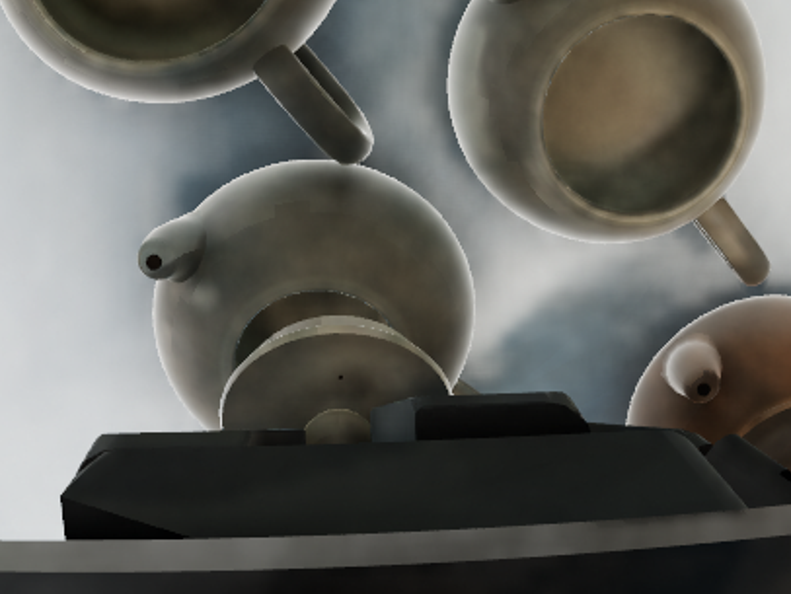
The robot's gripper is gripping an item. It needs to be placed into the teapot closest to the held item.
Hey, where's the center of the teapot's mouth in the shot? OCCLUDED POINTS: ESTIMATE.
(318, 367)

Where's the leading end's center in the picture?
(335, 386)

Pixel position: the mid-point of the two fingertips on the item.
(339, 453)

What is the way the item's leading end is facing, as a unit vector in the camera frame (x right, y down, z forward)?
[-0.09, -0.63, 0.77]

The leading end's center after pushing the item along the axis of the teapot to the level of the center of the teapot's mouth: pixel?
(329, 306)

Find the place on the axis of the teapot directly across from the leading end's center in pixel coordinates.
(322, 452)

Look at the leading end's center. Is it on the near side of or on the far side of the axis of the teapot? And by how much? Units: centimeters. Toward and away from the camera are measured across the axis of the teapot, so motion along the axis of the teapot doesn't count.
near side, 1.58 cm

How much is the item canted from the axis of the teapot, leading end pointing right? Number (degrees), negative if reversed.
+1

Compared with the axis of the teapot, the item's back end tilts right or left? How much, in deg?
left, 1 degree

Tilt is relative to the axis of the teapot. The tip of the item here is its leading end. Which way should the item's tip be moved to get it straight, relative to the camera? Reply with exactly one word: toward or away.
away
